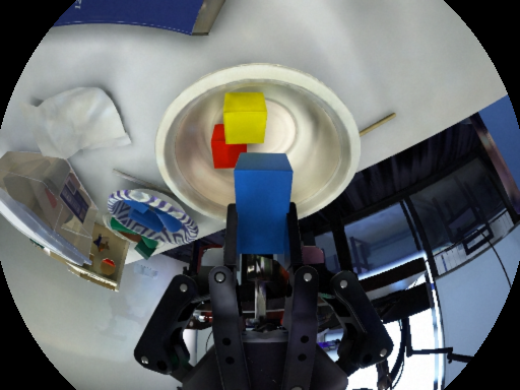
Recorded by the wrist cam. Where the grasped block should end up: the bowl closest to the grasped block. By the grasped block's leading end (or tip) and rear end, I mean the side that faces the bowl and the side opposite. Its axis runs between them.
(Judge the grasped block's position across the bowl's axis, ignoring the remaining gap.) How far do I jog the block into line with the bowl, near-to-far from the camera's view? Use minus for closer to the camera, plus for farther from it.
-5 mm
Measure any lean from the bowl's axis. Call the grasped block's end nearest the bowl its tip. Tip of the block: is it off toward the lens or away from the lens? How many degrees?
Away from the lens, 22°
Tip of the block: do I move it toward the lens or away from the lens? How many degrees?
Toward the lens, 22°
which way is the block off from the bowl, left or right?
right
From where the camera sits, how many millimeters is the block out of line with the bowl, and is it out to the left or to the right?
3 mm, to the right
